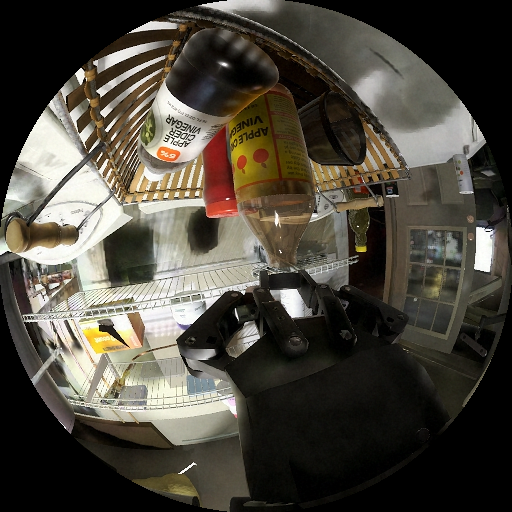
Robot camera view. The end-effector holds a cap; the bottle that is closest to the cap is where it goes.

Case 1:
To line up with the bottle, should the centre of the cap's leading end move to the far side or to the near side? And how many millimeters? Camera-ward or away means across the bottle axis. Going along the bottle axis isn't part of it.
Can't tell exactly from this view: somewhere between 2.0 mm to the near side and 17.0 mm to the far side. A closer look or another angle would help.
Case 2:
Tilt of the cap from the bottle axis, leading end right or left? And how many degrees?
0 degrees
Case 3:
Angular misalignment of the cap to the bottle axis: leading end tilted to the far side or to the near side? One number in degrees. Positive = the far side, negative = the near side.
20
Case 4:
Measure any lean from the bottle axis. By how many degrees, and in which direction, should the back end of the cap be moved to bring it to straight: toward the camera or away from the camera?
20°, away from the camera
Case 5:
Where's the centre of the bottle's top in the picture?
[282, 264]
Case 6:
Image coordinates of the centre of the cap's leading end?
[284, 274]
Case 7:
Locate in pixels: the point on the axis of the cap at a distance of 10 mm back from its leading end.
[284, 285]
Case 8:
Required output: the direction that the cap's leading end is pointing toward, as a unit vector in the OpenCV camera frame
[-0.04, -0.98, 0.20]
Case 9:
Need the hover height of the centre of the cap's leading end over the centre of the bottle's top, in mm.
8.4
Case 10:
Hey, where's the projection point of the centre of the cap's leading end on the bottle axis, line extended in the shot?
[283, 273]
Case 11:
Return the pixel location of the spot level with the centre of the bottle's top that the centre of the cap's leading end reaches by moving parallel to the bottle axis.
[283, 265]
